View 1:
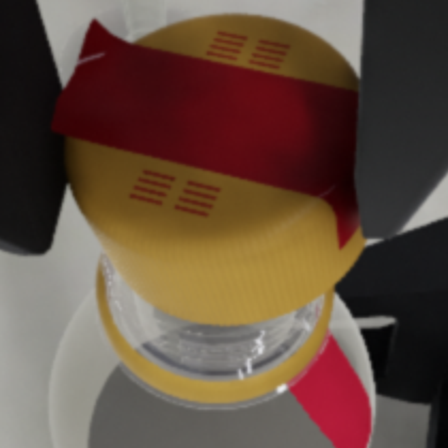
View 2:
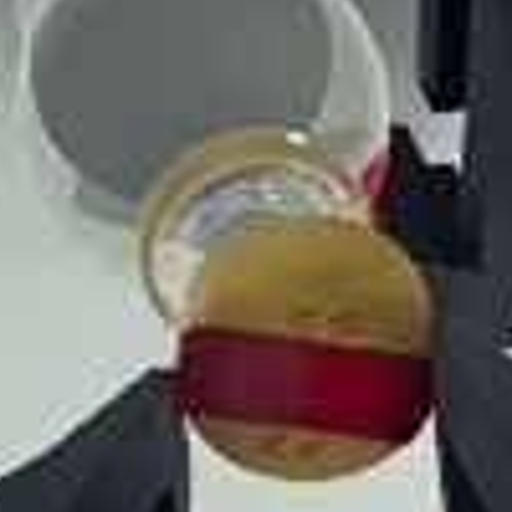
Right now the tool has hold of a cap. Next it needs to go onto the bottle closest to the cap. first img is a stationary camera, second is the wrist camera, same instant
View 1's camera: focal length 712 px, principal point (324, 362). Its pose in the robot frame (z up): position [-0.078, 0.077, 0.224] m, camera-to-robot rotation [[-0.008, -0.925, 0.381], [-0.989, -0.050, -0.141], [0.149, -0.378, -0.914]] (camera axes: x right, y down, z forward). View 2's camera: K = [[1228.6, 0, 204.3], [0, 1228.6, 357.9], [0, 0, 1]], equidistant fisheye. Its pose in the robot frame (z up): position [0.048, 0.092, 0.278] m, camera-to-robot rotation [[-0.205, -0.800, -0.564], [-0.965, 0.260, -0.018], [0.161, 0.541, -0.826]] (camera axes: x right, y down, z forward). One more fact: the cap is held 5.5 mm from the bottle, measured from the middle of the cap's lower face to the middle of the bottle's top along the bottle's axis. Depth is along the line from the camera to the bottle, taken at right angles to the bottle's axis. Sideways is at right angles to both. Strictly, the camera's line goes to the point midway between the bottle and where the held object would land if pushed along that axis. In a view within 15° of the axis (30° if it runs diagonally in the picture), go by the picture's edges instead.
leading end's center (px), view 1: (238, 203)
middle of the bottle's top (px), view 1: (217, 230)
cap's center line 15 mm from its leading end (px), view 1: (207, 101)
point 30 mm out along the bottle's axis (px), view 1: (222, 16)
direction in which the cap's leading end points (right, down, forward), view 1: [0.07, 0.40, 0.91]
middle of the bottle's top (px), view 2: (278, 305)
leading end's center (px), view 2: (306, 323)
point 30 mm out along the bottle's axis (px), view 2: (340, 454)
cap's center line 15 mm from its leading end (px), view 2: (307, 398)
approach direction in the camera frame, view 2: [-0.16, -0.54, 0.83]
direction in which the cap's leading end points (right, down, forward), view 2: [0.06, -0.56, 0.82]
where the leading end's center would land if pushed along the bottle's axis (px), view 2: (295, 300)
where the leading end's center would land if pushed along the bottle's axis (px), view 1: (236, 231)
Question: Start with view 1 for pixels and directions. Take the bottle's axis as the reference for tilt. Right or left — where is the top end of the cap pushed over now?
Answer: It is pushed over to the left.
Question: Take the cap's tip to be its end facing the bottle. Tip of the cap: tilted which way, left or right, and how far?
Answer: 12.7° to the right
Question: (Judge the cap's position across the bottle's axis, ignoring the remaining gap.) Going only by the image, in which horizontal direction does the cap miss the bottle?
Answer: Rightward
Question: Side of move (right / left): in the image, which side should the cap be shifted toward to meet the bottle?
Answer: Left
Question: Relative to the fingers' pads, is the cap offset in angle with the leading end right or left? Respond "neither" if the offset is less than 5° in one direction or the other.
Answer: neither
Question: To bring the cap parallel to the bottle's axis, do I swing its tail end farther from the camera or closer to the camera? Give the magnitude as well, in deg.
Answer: closer, 1.6°
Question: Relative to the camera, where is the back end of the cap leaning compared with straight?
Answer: Away from the camera
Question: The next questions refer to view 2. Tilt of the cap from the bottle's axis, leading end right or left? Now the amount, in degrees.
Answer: right, 12.3°
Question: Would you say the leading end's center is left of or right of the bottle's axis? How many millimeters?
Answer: right, 2 mm
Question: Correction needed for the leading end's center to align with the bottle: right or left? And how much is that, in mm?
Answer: left, 2 mm
